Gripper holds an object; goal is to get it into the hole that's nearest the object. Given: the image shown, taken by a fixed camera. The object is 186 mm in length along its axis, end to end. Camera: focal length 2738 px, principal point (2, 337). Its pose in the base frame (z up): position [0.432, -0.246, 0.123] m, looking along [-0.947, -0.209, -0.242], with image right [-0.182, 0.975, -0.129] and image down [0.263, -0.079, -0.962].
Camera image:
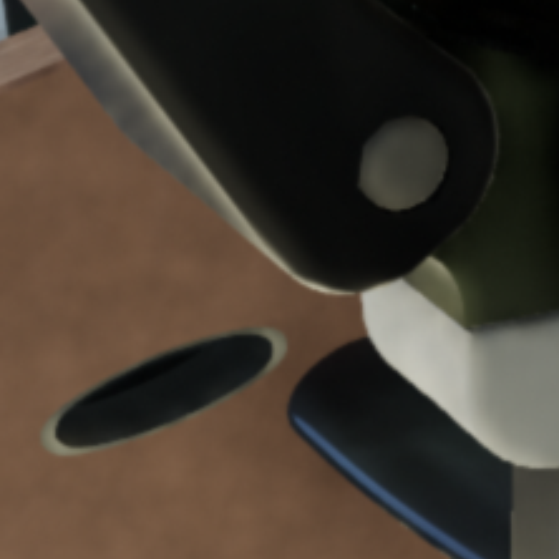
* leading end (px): (351, 352)
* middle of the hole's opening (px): (164, 390)
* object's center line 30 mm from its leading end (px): (503, 464)
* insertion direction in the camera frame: [-0.25, -0.21, 0.95]
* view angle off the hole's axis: 22°
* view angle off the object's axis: 30°
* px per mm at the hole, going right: 10.1
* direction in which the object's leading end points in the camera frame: [-0.28, -0.29, 0.91]
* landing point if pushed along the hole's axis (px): (284, 314)
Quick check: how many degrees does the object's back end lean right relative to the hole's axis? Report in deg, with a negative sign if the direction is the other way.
2
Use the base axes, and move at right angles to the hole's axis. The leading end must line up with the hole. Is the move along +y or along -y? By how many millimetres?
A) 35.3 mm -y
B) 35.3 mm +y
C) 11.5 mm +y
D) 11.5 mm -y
D
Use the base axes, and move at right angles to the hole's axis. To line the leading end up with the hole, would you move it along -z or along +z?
-z
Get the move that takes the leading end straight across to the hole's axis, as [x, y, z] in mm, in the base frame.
[5.3, -11.5, -5.1]
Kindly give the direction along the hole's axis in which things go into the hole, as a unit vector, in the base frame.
[-0.91, -0.42, 0.00]
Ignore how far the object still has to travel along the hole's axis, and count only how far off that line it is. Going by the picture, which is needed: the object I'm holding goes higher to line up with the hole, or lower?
lower
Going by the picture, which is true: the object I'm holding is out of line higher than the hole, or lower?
higher
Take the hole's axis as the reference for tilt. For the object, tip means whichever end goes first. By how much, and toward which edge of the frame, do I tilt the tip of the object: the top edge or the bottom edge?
5° toward the bottom edge
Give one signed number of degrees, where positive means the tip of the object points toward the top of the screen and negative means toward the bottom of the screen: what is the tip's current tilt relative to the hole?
5
